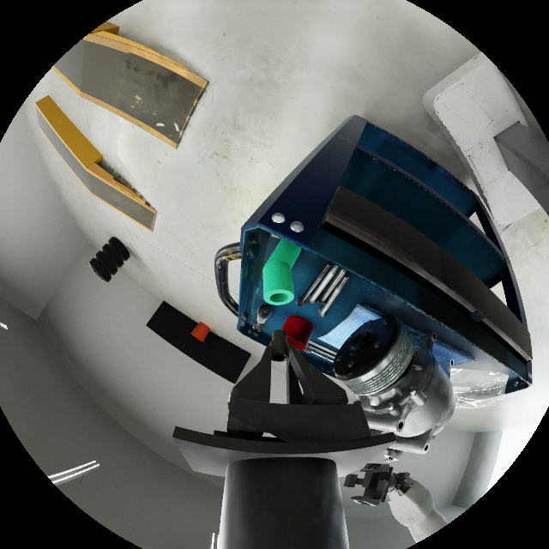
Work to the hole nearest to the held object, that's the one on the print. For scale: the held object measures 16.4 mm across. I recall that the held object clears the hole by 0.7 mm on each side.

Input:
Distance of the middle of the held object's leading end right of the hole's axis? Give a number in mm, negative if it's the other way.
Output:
-1.7

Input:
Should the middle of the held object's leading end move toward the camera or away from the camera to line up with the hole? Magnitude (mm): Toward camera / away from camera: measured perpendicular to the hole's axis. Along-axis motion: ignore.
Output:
2.5 mm toward

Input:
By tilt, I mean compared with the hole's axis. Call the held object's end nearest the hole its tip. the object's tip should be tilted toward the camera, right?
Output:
yes

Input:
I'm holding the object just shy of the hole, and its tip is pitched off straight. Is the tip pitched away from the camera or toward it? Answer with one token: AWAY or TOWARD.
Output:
AWAY
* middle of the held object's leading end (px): (279, 332)
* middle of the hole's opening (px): (279, 297)
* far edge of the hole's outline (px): (279, 302)
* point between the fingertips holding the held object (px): (278, 350)
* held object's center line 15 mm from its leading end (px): (279, 347)
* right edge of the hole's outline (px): (288, 297)
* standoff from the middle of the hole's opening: 34.0 mm
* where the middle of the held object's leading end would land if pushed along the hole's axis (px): (277, 299)
